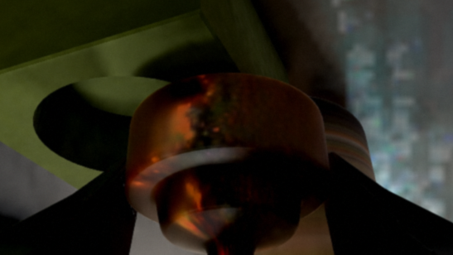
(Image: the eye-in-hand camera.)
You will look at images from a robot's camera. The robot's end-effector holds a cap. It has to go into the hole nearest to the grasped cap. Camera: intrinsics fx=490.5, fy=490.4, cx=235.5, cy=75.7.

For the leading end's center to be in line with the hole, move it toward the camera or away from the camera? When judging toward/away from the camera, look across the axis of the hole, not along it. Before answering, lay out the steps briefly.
Leading end at (227, 131), hole at (134, 133)
Gap along the axis ≈ 1.7 mm
Pushed straight in, it lands at (227, 126)
Its miss has a component of 9.3 px toward the camera
Scale that way ≈ 1.69 px/mm
Offset = 9.3 / 1.69 = 5.5 mm
=> Away
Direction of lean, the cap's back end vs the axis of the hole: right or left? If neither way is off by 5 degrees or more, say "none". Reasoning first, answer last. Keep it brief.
Leading end at (227, 131)
30 mm back along its center line: (228, 228)
If it were straight, that would be at (230, 229)
The difference has a component of 1.7 px left
At about 3.78 px/mm, that's 1.7 / 3.78 = 0.4 mm
Its back end leans asin(0.4 / 30) = 1° that way, so its leading end points right
=> none
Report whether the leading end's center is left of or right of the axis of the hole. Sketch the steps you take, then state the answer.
Leading end at (227, 131), hole at (134, 133)
Gap along the axis ≈ 1.7 mm
Pushed straight in, it lands at (227, 126)
Its miss has a component of 92.1 px right
Scale that way ≈ 3.31 px/mm
Offset = 92.1 / 3.31 = 27.8 mm
=> Right
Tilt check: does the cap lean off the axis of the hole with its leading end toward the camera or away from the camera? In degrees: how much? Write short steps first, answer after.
If it were straight, the cap would be seen about 60° from end-on
It's seen about 58° from end-on
Its back end leans 60 - 58 = 2° toward the camera, so its leading end points away from the camera
=> 2 degrees away
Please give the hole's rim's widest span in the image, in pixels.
198
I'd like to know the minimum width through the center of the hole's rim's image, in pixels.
99
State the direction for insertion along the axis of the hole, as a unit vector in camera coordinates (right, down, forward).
[-0.04, -0.80, 0.60]
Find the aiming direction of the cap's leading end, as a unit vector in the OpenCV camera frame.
[-0.03, -0.78, 0.62]
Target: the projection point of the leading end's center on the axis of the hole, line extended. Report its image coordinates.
(134, 138)
